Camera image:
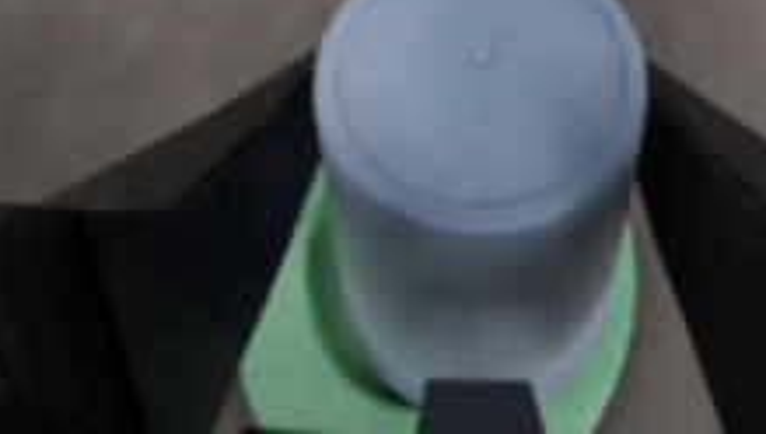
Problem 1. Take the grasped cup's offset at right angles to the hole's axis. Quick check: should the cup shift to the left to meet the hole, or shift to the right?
It should shift to the left.

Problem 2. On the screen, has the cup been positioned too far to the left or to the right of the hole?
It has been positioned too far to the right.

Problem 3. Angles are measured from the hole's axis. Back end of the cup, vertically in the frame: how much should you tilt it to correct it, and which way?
12°, down
